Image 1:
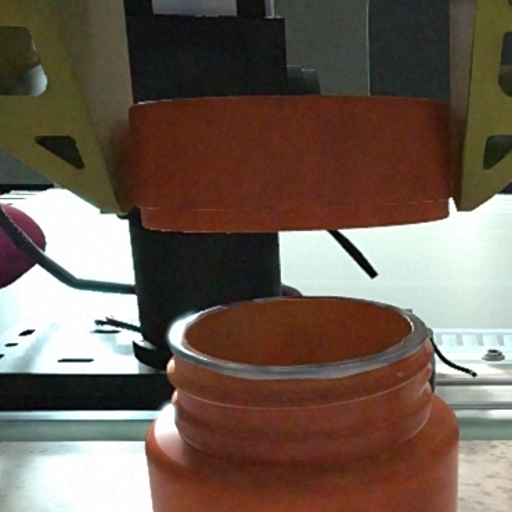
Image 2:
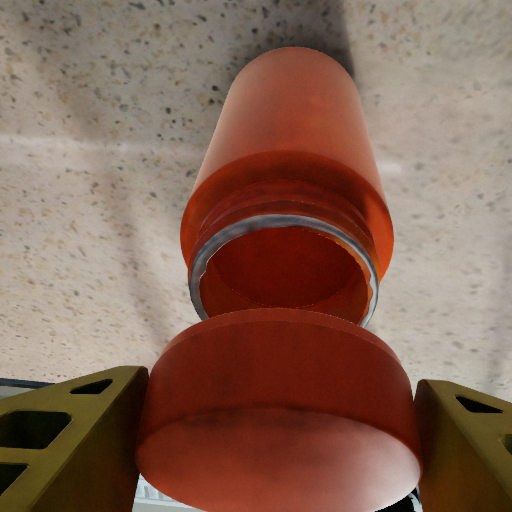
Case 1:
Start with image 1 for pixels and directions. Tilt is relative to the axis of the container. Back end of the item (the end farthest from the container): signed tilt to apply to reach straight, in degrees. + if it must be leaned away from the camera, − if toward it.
-6.9°
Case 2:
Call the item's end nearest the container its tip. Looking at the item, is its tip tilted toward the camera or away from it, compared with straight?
toward
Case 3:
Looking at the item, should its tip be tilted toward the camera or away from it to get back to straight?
away
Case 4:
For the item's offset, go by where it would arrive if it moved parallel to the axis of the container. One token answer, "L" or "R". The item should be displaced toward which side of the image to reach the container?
L
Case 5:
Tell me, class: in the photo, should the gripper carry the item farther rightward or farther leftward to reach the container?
It should carry it farther leftward.
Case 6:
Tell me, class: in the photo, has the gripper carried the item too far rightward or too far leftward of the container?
It has carried it too far rightward.
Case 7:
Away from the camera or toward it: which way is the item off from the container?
away
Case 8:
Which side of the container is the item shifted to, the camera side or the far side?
The far side, 10.0 mm.
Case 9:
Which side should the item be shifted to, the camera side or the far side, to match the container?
The camera side, 10.0 mm.
